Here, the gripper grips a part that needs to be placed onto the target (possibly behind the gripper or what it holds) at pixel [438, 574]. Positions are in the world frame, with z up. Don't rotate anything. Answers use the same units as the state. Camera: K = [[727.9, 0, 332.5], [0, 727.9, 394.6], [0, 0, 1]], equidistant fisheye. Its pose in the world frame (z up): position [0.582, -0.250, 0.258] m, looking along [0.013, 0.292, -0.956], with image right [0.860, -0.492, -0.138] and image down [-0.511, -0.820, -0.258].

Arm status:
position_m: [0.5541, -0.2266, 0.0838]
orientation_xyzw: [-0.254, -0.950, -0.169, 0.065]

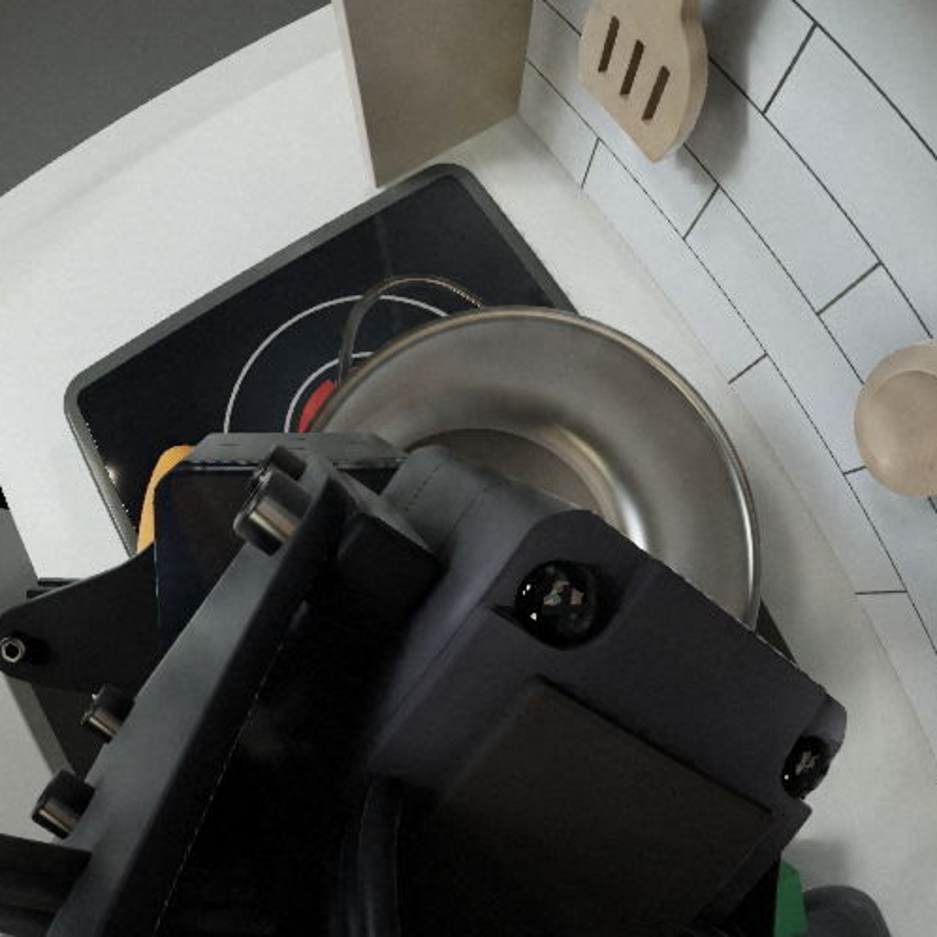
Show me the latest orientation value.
[-0.254, -0.950, -0.169, 0.065]
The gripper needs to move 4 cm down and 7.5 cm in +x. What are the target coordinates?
[0.6291, -0.2266, 0.0438]
